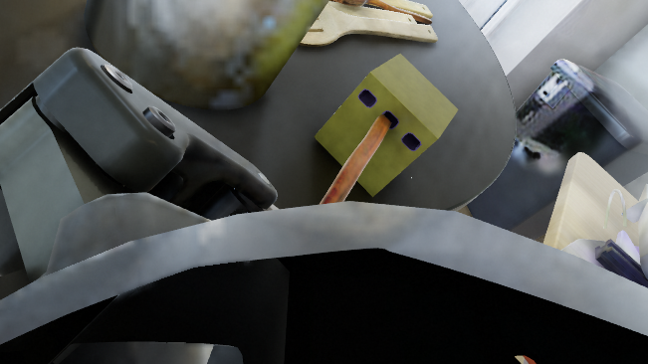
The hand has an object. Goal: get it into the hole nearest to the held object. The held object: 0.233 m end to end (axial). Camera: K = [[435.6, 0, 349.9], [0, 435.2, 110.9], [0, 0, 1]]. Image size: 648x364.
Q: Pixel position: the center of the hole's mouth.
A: (389,120)

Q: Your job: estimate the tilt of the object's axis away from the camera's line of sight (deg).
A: 27.1°

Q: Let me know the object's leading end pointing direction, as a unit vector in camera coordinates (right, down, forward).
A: [0.32, -0.36, 0.88]

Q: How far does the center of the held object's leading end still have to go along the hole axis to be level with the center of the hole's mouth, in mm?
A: 0.9 mm

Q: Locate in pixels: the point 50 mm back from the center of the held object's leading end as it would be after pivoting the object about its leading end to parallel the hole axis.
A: (350,151)

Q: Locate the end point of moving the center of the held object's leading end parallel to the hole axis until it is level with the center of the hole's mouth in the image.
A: (384,120)

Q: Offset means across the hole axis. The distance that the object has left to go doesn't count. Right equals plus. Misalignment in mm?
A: -3.1 mm

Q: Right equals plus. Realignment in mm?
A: 3.1 mm

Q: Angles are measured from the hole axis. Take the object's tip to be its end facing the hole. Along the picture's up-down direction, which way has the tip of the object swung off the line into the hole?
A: Upward

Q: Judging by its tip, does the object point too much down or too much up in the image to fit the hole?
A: up

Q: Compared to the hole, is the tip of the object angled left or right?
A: Left.

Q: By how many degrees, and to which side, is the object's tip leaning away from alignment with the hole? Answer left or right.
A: 6.7 degrees, left

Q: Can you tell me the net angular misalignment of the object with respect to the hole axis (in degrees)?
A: 7.0°
